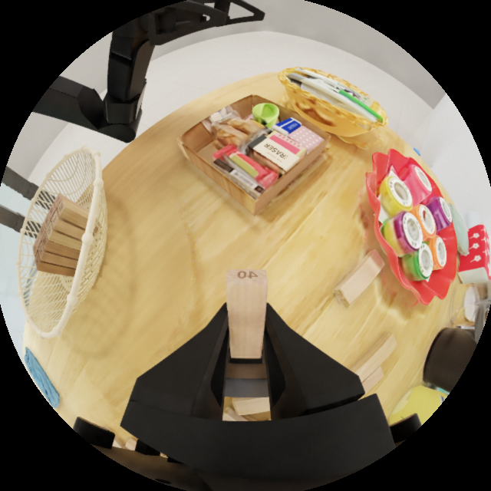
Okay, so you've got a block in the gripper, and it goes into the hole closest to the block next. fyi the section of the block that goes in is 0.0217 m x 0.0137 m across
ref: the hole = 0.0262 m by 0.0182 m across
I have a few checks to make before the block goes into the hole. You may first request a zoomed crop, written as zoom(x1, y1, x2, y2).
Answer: zoom(160, 240, 300, 380)
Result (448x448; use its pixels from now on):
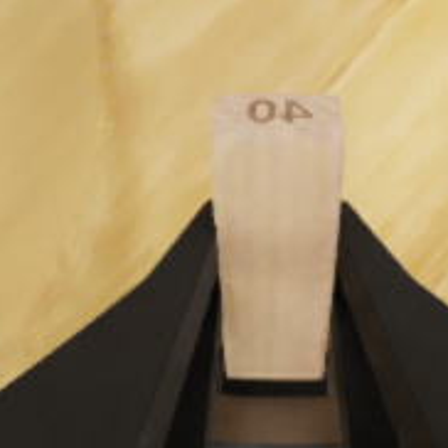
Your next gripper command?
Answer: Tilt the block's back end 8° further from the camera, pivoting on its leading end. Then slide it straight in.
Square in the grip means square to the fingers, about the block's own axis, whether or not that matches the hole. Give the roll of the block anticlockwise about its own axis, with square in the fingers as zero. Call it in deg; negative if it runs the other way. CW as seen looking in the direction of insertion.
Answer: -1
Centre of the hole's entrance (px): (274, 369)
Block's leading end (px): (275, 358)
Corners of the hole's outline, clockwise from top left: (222, 342), (328, 344), (332, 396), (214, 394)
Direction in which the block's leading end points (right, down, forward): [-0.01, 0.95, 0.31]
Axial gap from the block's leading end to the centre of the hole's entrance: 4 mm
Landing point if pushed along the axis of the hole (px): (275, 369)
